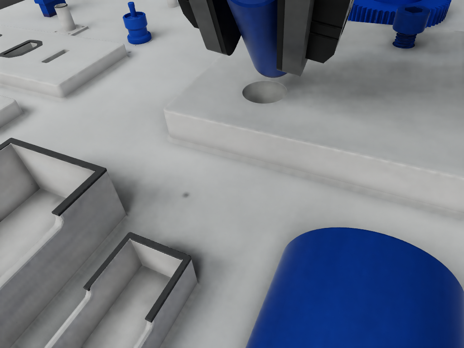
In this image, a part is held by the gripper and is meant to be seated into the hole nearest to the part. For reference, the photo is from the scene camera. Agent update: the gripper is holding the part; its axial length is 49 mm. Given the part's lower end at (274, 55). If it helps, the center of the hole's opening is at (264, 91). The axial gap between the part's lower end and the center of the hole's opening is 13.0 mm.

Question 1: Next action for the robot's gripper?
Tilt the part's upper end 6.0° right and 44.4° farther from the camera, pivoting on its lower end. Shift the part 3.5 mm left and 2.0 mm closer to the camera. Then slide it straight in.

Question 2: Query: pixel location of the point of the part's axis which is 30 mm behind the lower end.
(265, 13)

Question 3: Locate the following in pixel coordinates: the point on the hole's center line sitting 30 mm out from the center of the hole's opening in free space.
(264, 7)

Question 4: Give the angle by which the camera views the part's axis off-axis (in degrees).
21.8°

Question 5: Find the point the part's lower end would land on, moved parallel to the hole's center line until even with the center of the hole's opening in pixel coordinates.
(273, 88)
